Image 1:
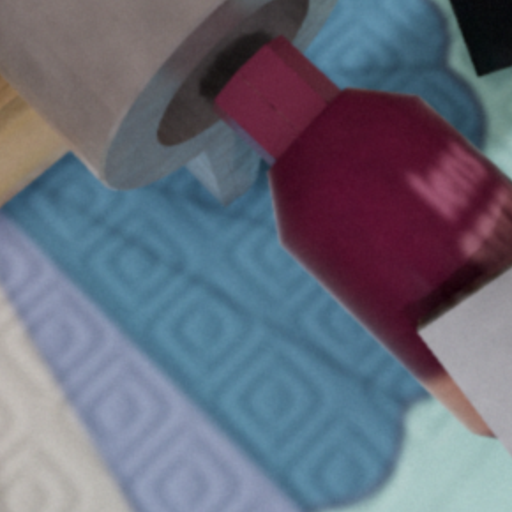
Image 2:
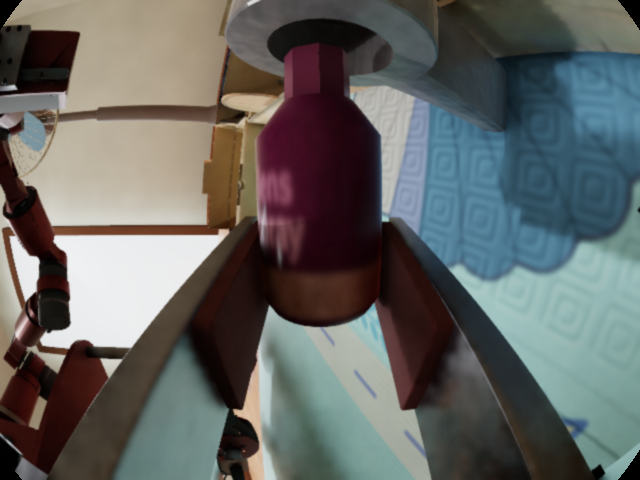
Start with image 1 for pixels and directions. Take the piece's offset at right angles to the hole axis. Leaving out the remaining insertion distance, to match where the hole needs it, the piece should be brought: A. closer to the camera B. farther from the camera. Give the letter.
B
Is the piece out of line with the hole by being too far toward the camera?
Yes
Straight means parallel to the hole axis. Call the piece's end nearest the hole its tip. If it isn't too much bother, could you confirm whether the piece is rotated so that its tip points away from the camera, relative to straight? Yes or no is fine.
No
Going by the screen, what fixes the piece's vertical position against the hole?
Bring it lower
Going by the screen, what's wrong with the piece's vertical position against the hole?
It's high
